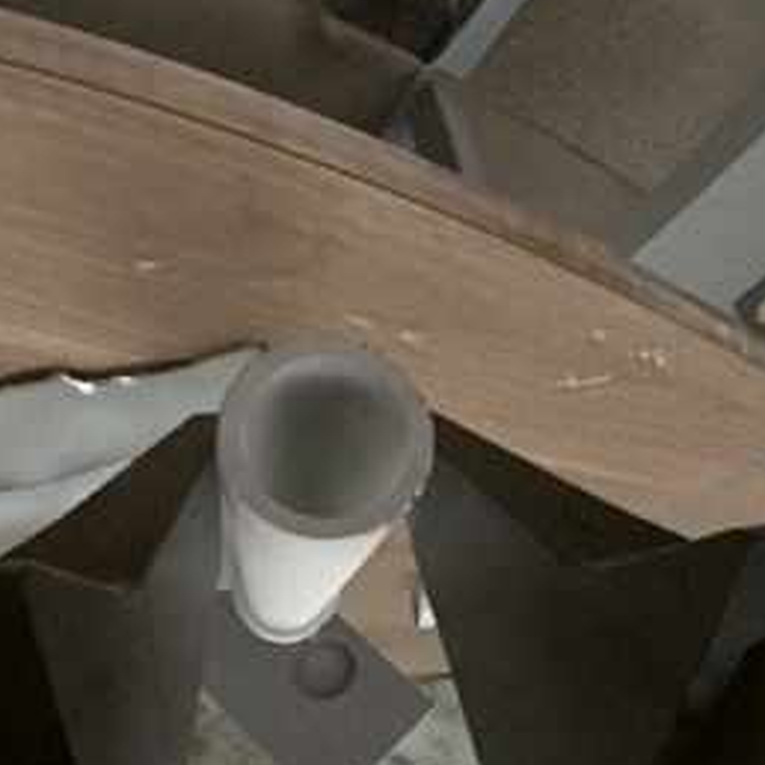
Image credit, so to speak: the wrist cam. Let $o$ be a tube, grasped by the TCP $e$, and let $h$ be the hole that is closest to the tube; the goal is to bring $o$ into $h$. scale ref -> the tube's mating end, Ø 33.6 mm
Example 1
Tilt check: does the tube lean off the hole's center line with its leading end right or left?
Left

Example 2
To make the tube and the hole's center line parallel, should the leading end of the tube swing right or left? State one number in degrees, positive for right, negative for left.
6

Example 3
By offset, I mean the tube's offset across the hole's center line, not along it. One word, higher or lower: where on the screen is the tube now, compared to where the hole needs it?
higher

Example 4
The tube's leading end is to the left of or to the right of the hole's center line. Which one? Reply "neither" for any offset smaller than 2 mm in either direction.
Left

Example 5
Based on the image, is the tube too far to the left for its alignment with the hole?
Yes

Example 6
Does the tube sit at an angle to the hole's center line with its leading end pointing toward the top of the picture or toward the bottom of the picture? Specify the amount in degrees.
Up, 10°

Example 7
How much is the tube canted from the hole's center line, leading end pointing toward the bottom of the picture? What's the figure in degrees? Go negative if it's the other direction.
-10

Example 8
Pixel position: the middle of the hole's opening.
(322, 667)

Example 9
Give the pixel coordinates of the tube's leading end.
(284, 595)

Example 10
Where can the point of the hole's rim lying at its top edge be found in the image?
(322, 634)

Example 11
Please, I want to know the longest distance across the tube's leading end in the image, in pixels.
95 px

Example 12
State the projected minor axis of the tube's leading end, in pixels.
93 px

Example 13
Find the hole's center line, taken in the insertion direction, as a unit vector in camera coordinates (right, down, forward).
[0.10, 0.51, 0.85]

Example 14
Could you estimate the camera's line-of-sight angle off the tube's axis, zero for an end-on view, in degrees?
6°

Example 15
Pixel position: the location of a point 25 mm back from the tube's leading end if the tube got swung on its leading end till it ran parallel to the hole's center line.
(277, 574)

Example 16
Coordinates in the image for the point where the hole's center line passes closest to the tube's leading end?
(309, 604)

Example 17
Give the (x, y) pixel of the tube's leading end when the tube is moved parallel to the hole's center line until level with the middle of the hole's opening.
(305, 660)
